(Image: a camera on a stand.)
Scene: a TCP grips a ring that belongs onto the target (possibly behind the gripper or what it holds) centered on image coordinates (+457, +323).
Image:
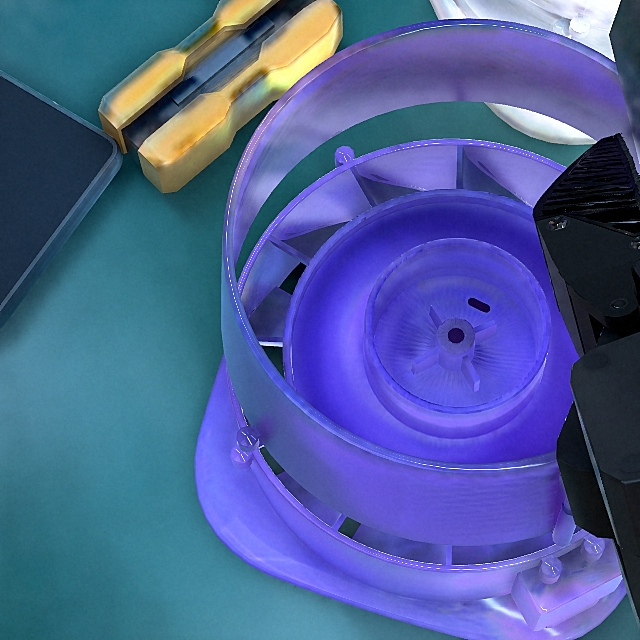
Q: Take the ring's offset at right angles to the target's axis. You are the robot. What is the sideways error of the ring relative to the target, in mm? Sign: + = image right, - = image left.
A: +0.8 mm

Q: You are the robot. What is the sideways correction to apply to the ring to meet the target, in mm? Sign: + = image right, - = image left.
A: -0.8 mm
